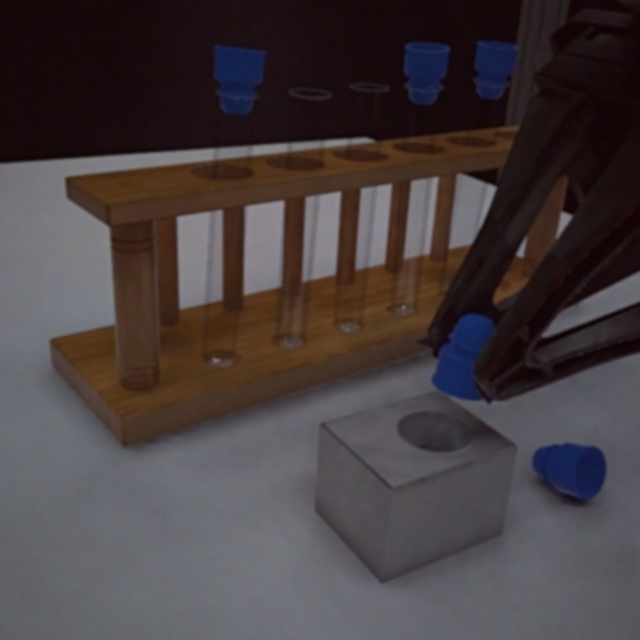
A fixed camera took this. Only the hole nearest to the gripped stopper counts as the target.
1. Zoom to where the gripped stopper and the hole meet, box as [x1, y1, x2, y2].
[350, 260, 580, 490]
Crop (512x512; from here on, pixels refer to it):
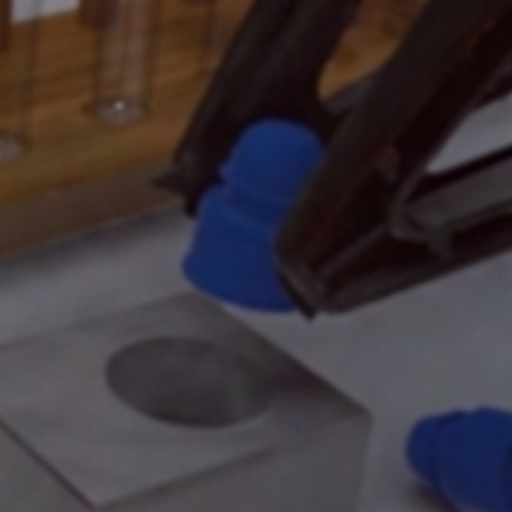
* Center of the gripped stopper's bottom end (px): (246, 282)
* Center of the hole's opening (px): (189, 380)
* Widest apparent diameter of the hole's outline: 171 px
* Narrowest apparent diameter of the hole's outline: 89 px
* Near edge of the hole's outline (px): (181, 426)
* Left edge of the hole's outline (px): (104, 367)
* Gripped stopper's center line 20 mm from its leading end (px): (287, 131)
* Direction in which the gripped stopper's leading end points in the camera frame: [-0.18, 0.92, 0.35]
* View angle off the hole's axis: 59°
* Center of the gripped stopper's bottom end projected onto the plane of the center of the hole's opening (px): (232, 381)

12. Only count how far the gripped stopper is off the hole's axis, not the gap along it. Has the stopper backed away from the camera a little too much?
Yes

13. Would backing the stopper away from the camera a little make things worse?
Yes

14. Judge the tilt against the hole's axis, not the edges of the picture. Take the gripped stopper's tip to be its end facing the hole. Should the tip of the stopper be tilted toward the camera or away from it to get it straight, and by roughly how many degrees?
Away from the camera, 5°

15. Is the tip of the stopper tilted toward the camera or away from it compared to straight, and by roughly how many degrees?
Toward the camera, 5°
